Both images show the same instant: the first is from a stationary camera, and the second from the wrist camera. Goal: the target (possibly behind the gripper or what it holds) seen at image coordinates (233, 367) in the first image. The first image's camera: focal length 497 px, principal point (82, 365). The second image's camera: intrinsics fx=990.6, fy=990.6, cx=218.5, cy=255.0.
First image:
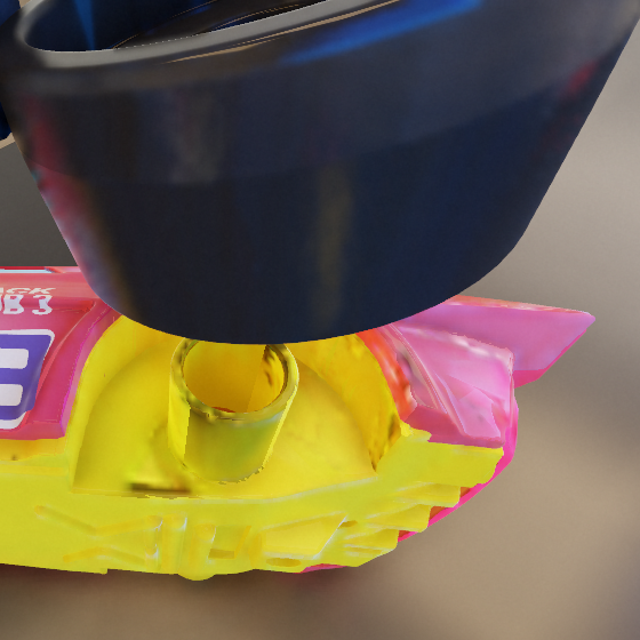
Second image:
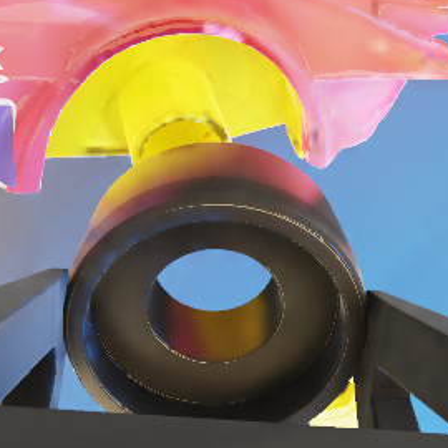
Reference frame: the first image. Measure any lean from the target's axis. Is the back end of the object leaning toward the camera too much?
No

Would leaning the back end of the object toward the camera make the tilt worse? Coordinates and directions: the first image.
No

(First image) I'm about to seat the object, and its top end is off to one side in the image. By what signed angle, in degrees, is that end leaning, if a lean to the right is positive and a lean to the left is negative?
-12°
